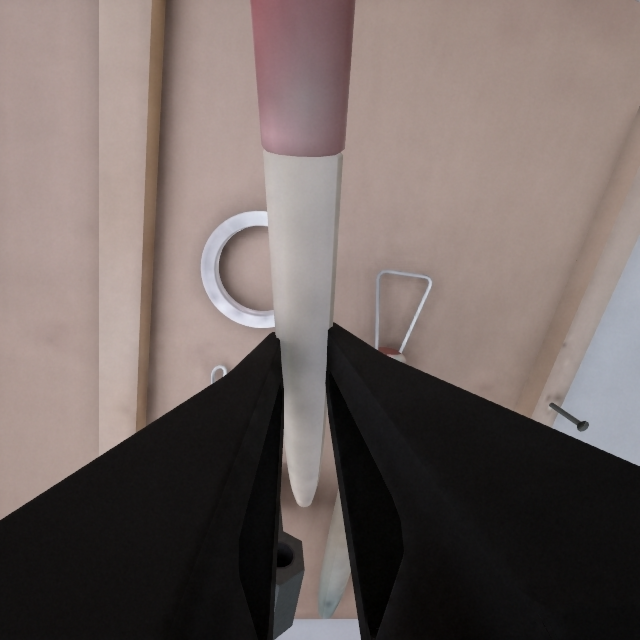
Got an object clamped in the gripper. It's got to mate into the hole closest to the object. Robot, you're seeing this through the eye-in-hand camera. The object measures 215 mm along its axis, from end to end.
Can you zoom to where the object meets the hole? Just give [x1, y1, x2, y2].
[190, 390, 390, 590]
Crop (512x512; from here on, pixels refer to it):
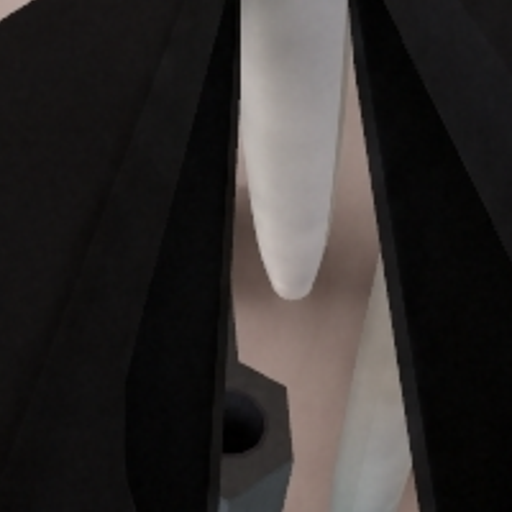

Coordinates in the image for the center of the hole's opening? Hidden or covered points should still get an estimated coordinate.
[227, 421]

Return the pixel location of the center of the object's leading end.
[292, 284]

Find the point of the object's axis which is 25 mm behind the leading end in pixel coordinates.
[291, 222]

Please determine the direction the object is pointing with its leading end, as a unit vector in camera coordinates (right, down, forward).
[-0.03, 0.78, 0.63]

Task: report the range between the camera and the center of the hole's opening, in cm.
20.0 cm

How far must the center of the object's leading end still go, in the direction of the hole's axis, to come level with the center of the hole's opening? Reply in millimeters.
35.4 mm

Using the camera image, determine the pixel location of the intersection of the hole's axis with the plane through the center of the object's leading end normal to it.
[254, 280]

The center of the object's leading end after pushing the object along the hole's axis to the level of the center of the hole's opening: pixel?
[263, 425]

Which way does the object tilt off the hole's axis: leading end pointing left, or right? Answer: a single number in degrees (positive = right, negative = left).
+6

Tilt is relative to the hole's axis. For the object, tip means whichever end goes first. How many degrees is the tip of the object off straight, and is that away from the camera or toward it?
23°, away from the camera

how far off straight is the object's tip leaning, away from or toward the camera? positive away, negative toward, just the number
+23°

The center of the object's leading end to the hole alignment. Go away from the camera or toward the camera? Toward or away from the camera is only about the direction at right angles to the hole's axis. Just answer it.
toward

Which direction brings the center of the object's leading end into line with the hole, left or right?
left

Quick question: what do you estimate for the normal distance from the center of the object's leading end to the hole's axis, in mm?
7.2
